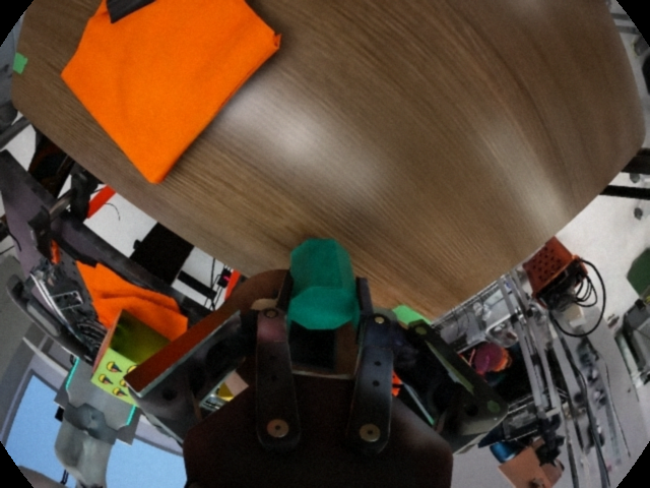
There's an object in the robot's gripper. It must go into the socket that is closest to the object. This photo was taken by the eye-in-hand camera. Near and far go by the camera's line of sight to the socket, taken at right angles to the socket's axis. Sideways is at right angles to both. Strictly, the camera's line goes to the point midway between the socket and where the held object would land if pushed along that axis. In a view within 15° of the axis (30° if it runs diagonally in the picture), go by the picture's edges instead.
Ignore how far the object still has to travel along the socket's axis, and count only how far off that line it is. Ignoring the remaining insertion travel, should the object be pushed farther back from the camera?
No.
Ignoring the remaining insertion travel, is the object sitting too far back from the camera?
Yes.
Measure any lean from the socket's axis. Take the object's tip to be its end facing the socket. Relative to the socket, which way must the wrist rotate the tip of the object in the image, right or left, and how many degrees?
Left, 15 degrees
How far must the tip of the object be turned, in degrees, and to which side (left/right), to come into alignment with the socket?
15 degrees, left
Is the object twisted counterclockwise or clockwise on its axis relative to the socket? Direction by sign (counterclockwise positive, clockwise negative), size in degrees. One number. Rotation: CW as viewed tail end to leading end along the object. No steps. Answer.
7
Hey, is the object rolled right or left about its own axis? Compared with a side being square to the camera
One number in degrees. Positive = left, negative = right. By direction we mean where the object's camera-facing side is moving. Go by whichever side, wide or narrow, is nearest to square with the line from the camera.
-9
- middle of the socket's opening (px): [302, 329]
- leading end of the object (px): [319, 303]
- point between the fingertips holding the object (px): [324, 289]
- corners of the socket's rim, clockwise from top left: [276, 292], [335, 309], [332, 369], [262, 353]
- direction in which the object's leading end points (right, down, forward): [-0.10, 0.79, 0.60]
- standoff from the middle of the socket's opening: 4 mm
